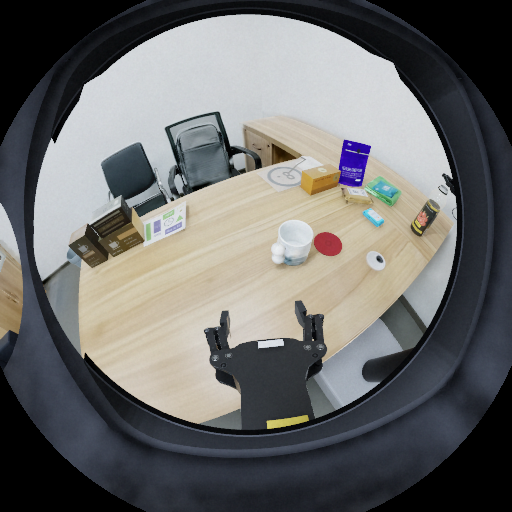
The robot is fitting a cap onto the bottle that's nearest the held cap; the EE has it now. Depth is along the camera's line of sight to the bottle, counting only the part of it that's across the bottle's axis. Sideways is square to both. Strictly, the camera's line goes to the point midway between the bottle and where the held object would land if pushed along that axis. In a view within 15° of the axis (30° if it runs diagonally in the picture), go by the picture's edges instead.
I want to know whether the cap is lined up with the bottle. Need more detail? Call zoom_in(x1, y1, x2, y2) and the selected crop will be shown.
zoom_in(400, 140, 500, 240)
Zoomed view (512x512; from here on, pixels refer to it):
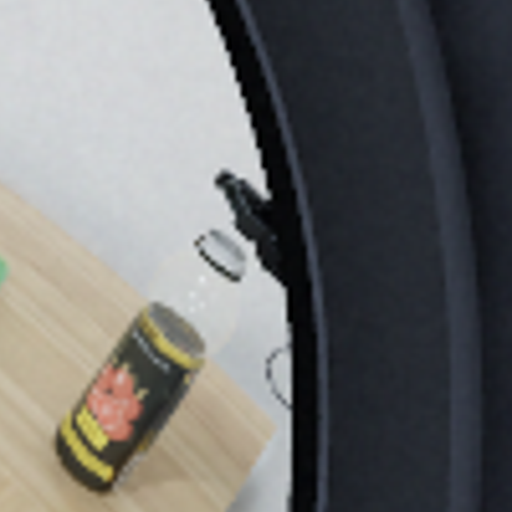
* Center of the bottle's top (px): (228, 244)
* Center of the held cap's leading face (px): (233, 214)
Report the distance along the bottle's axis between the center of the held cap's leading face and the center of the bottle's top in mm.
Can't tell exactly at this size: about 0 to 62 mm. A closer look would settle it.
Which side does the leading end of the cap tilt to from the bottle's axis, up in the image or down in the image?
Up
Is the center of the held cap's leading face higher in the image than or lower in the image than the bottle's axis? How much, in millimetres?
Unclear from this view: probably between 18.0 mm higher and 3.0 mm higher. I'd look again from closer, or from another side.
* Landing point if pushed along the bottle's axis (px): (221, 235)
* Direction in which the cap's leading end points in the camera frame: [-0.41, 0.28, 0.87]
